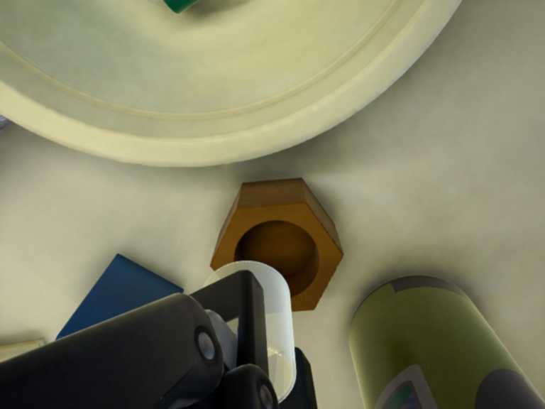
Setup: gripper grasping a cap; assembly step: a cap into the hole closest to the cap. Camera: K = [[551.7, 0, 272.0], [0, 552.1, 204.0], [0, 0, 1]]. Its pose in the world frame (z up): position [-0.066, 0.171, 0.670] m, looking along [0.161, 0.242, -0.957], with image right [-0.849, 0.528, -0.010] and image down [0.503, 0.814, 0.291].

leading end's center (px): (245, 298)
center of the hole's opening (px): (276, 261)
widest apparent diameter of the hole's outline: 86 px
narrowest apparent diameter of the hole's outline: 79 px
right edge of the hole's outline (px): (319, 263)
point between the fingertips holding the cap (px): (246, 330)
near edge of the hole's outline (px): (279, 220)
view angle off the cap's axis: 34 deg
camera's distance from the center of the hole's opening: 17.9 cm
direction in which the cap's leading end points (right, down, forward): [-0.07, -0.42, 0.91]
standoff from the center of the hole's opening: 27.0 mm
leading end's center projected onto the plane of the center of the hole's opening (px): (250, 260)
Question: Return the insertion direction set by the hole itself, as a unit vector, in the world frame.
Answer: [0.00, 0.00, -1.00]
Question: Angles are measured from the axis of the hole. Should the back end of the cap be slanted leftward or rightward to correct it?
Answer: It should be slanted leftward.
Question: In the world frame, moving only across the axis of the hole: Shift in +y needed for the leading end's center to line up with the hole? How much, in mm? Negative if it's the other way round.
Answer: 4.5
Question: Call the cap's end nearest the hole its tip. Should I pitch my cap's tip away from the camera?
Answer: Yes.
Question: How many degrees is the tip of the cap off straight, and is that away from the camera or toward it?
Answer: 7°, toward the camera
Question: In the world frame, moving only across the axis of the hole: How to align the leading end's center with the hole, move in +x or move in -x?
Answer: -x
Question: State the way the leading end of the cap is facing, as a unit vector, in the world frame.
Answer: [-0.01, -0.16, -0.99]
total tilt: 9 deg
